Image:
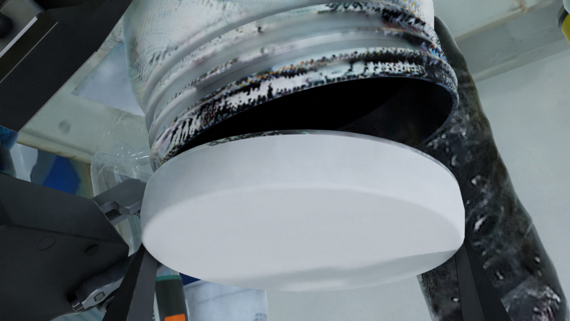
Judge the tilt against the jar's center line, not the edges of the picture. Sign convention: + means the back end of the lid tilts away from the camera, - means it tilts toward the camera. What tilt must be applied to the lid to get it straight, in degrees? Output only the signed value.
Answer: +12
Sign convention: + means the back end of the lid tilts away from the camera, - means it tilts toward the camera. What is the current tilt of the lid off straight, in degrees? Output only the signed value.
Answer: -12
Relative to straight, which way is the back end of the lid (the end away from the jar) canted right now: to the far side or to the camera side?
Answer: Camera side
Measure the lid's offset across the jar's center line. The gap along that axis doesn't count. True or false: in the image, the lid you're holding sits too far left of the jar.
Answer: True
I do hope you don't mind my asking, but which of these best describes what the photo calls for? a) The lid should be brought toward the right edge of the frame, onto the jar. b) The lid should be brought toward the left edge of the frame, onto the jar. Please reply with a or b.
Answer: a
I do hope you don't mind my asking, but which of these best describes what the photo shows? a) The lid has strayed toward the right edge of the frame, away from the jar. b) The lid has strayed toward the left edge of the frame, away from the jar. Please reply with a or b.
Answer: b
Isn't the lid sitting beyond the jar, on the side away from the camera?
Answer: Yes
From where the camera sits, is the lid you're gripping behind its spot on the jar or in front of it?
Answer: Behind
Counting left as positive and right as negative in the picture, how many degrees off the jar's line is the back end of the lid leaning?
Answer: 13°
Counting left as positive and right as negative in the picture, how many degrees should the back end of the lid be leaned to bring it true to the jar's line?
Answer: -13°
